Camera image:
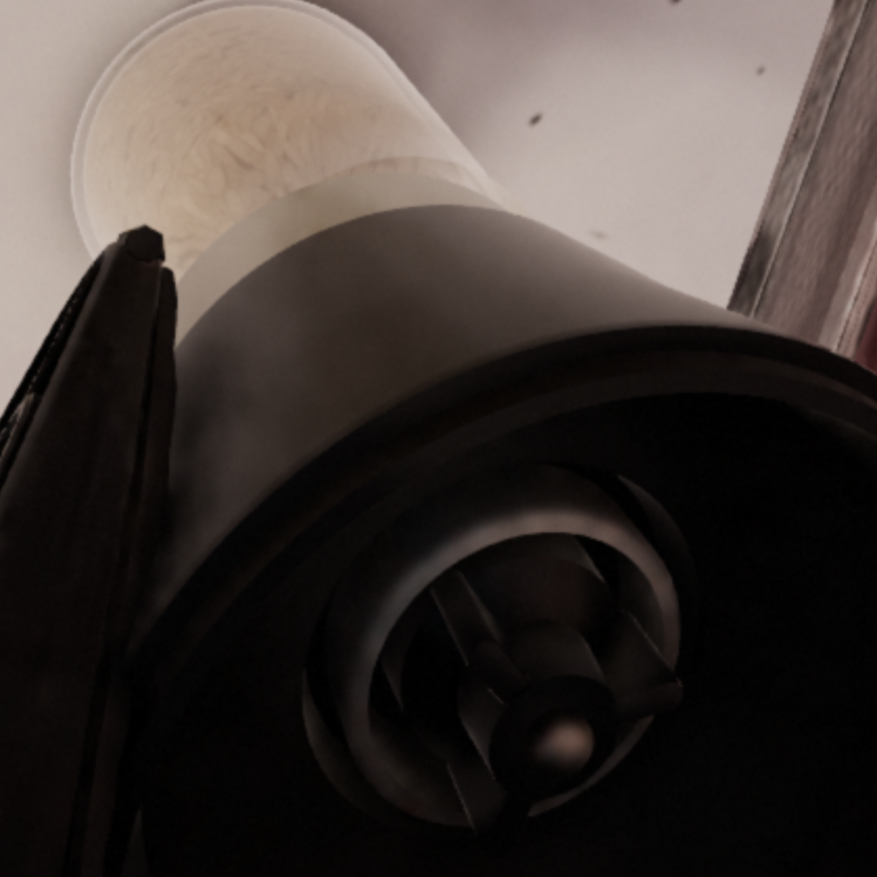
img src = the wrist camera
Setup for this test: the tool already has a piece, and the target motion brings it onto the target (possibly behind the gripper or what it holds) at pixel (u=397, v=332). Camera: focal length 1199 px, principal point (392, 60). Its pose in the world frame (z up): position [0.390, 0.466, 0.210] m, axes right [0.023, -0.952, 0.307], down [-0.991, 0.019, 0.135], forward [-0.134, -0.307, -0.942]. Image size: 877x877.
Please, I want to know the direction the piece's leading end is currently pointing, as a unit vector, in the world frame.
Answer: [0.08, -0.03, -1.00]

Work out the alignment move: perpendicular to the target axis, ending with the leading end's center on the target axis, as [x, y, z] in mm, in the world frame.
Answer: [2.0, -6.5, 0.0]

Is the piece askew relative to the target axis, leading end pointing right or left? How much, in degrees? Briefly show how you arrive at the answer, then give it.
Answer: Leading end at (366, 390)
50 mm back along its center line: (569, 764)
If it were straight, that would be at (594, 704)
The difference has a component of 23.3 px left
At about 14.78 px/mm, that's 23.3 / 14.78 = 1.6 mm
Its rear end leans asin(1.6 / 50) = 2° that way, so its leading end points right
So: 2° right

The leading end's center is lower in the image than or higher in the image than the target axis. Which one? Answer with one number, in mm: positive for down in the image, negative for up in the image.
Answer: 1.8

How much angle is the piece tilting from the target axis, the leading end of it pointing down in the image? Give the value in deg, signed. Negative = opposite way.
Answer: -4

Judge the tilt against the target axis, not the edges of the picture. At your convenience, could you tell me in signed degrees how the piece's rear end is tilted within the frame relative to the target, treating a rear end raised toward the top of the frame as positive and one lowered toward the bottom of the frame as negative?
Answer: -4°

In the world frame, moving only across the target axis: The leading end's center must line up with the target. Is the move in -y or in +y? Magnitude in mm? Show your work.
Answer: Move right ≈ 6.6 mm, along [0.02, -1.00, 0.00]
Move down in the image ≈ -1.8 mm, along [-1.00, -0.02, 0.00]
y: 6.6 × -1.0 + -1.8 × -0.02 = -6.6 mm
So: 6.6 mm -y

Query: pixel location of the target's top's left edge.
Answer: (217, 353)

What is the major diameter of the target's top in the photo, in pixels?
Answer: 365

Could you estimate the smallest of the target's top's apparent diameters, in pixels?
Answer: 323

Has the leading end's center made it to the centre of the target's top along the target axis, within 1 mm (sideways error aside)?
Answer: No

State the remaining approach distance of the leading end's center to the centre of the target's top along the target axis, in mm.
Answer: 9.9 mm

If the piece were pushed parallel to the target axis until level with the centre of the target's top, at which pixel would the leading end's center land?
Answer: (340, 355)
